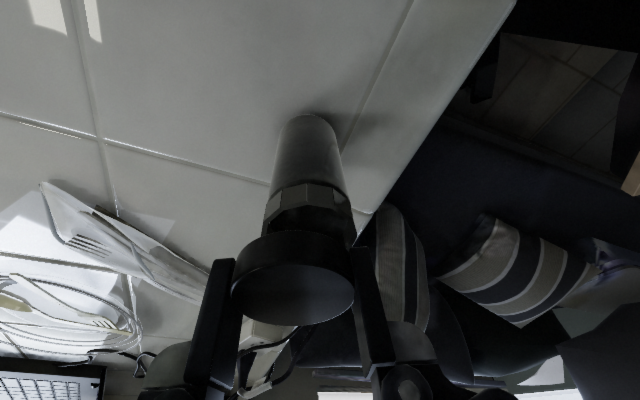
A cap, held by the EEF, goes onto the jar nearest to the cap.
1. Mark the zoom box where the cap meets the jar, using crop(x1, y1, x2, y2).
crop(210, 120, 410, 320)
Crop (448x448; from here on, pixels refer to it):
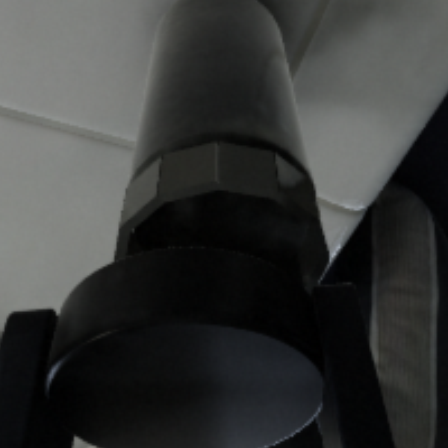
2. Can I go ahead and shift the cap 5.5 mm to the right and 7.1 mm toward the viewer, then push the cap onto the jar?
Yes. It's already straight, so go ahead.
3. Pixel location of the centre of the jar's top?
(222, 264)
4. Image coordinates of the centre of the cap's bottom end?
(191, 333)
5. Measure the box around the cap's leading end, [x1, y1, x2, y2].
[58, 245, 318, 397]
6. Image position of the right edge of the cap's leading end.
(318, 330)
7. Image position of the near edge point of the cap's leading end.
(189, 245)
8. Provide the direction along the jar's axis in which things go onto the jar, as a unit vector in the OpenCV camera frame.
[-0.05, -0.63, 0.77]
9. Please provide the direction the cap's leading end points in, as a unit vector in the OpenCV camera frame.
[-0.06, -0.65, 0.76]
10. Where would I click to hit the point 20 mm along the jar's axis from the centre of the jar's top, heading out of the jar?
(224, 361)
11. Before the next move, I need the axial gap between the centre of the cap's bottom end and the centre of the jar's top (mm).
9.7 mm
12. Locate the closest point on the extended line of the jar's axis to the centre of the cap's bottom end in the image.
(223, 307)
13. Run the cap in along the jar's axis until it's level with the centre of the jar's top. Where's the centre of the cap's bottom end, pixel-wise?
(192, 289)
